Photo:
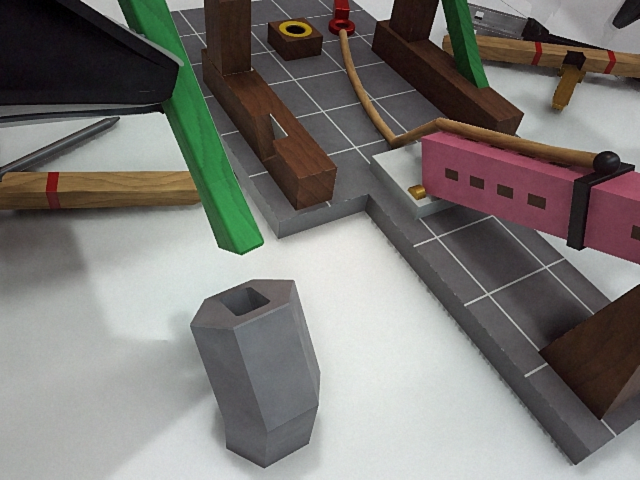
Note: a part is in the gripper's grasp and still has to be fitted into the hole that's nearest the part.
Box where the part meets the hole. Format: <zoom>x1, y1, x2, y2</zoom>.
<zoom>120, 20, 470, 370</zoom>
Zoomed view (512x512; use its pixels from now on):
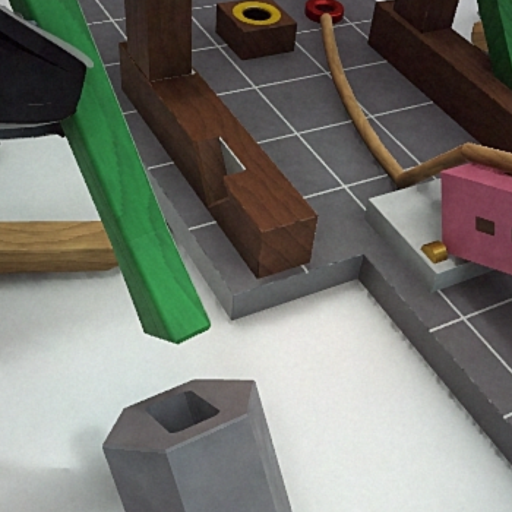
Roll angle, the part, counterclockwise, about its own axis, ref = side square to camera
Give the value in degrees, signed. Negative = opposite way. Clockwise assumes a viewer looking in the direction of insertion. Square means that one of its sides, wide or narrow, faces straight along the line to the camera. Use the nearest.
17
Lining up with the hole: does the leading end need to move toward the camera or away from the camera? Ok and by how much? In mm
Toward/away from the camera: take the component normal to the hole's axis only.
away, 4.4 mm
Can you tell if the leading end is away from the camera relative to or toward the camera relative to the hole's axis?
toward
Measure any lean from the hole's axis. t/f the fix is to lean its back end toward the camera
true
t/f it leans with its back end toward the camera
false
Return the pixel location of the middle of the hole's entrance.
(181,410)
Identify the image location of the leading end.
(178,332)
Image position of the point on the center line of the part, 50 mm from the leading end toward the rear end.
(63,49)
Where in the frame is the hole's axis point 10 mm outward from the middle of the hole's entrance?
(165,362)
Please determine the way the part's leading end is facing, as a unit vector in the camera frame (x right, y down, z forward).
[0.33, 0.90, 0.28]
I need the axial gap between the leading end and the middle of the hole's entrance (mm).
15.9 mm
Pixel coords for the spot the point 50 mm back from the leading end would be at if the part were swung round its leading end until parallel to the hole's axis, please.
(88,41)
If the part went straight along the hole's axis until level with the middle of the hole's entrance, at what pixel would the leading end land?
(203,412)
